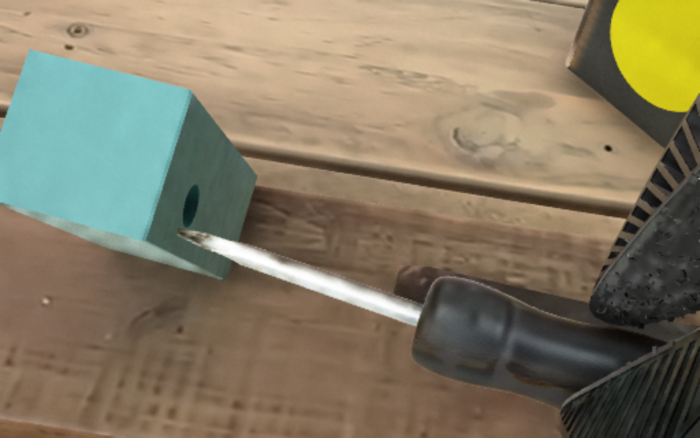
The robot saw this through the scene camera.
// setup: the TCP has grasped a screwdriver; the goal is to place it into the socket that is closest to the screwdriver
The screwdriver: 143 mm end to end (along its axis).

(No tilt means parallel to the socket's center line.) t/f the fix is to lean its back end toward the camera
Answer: false
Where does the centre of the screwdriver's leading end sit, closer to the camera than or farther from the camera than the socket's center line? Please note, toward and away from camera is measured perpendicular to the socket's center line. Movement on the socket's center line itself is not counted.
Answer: closer
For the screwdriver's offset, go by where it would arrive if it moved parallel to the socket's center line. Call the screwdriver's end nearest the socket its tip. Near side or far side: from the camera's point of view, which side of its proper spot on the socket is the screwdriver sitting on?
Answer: Near side
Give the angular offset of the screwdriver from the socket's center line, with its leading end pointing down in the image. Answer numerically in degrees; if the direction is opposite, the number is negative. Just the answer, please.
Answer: -4
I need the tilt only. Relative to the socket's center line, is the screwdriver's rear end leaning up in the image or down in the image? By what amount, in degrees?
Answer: 4 degrees down
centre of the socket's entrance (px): [191, 206]
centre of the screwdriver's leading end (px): [177, 231]
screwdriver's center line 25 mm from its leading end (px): [290, 271]
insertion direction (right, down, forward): [-0.96, -0.25, 0.11]
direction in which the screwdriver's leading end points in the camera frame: [-0.93, -0.31, 0.18]
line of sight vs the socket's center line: 73 degrees
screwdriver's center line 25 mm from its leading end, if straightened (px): [294, 263]
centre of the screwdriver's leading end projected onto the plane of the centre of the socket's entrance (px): [173, 230]
